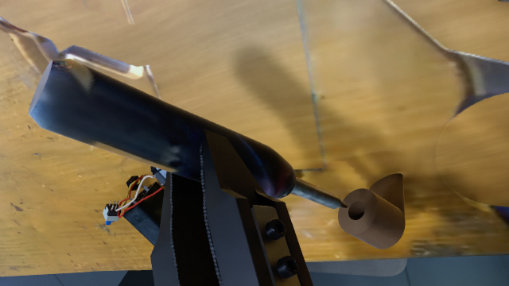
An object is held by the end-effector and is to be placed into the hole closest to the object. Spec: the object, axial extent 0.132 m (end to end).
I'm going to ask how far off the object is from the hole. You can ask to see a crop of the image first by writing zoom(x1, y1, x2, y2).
zoom(290, 150, 390, 250)
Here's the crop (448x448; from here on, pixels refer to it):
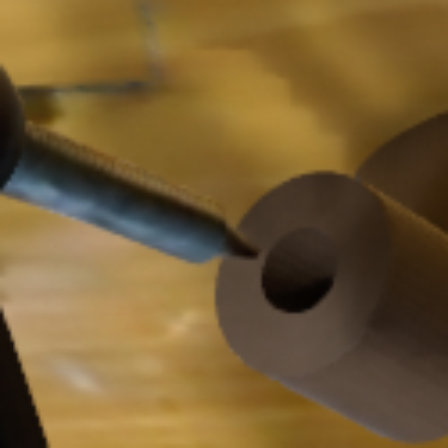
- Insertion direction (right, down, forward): [0.75, 0.44, 0.49]
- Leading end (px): (257, 253)
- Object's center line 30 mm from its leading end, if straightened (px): (49, 135)
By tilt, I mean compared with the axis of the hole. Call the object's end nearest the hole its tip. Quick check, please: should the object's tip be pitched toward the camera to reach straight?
Yes
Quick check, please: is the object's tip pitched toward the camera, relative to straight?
No
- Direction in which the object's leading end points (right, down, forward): [0.76, 0.34, 0.55]
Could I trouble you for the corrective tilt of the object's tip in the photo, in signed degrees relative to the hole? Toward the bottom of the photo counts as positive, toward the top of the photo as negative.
+6°
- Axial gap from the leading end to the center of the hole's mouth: 2.2 mm
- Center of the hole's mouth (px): (299, 270)
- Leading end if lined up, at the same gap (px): (285, 262)
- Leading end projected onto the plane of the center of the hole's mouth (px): (271, 261)
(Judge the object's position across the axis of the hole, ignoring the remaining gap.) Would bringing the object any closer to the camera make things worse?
No
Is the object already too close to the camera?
No
